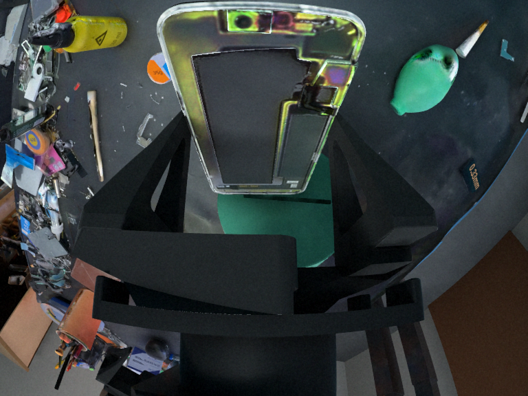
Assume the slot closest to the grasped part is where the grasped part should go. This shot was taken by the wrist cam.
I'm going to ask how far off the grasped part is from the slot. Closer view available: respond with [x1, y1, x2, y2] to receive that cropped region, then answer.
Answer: [140, 0, 440, 300]
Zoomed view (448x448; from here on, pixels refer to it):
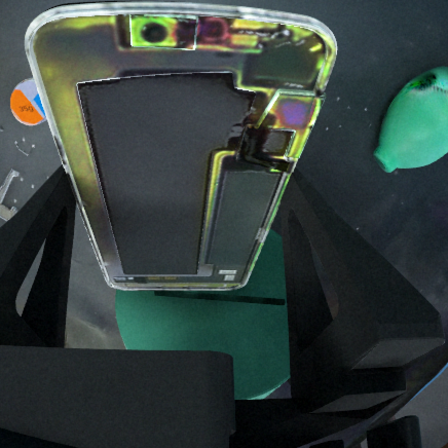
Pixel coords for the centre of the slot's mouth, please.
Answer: (220, 297)
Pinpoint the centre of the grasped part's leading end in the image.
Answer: (175, 288)
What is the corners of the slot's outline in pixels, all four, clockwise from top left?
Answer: (153, 288), (284, 299), (285, 305), (152, 295)
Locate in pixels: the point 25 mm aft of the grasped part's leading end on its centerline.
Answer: (176, 270)
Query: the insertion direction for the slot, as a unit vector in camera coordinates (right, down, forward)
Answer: [-0.03, 0.41, 0.91]
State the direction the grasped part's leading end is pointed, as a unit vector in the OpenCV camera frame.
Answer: [-0.04, 0.36, 0.93]
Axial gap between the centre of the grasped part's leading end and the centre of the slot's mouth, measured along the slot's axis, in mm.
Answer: 8.0 mm
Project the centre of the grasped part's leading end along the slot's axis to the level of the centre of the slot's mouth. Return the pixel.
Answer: (175, 294)
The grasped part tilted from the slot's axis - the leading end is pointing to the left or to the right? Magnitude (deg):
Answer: left, 1°
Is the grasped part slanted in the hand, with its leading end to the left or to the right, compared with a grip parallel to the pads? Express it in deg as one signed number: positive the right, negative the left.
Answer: -1
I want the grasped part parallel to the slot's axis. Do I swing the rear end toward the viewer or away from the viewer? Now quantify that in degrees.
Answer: away, 3°
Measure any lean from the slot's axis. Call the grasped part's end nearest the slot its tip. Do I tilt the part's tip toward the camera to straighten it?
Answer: Yes.
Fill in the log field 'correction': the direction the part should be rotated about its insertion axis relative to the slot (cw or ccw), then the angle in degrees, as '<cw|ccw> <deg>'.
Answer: cw 5
